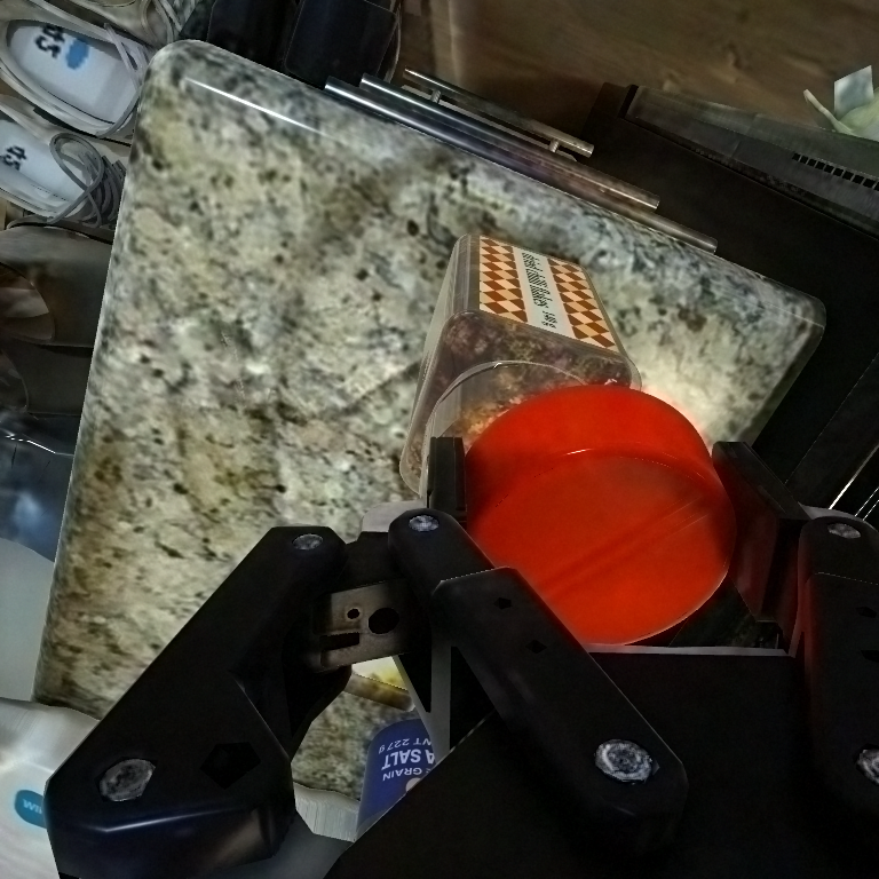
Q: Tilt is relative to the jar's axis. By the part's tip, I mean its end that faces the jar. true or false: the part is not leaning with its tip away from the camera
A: true

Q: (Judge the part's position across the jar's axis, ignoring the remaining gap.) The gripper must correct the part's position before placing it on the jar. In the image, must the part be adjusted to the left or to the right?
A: To the left

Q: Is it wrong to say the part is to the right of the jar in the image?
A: No

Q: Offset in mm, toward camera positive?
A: 4.1 mm

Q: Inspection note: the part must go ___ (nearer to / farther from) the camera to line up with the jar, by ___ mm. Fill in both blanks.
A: Farther from, 4.1 mm
